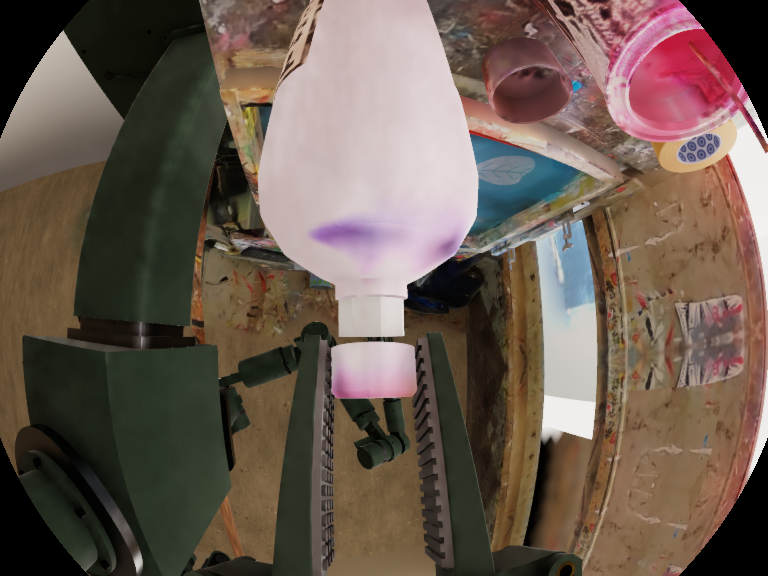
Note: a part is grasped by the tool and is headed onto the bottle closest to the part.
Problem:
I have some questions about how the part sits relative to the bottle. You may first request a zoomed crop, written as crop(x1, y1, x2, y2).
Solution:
crop(300, 320, 440, 460)
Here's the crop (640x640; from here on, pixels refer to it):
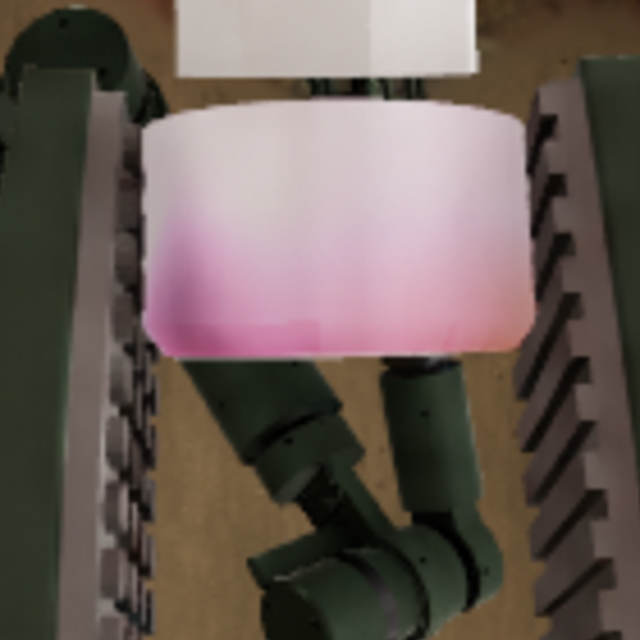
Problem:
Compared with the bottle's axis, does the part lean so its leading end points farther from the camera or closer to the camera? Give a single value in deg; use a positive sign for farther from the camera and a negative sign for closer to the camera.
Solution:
14
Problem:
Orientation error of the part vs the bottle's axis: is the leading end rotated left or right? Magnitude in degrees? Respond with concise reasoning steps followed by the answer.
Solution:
Leading end at (334, 136)
10 mm back along its center line: (338, 274)
If it were straight, that would be at (337, 272)
The difference has a component of 0.8 px right
At about 13.99 px/mm, that's 0.8 / 13.99 = 0.1 mm
Its tail end leans asin(0.1 / 10) = 1° that way, so its leading end points left
So: left, 1 degree
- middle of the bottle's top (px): (330, 75)
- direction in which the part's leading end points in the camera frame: [-0.03, -0.92, 0.39]
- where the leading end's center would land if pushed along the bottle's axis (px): (333, 75)
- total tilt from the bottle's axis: 14 degrees
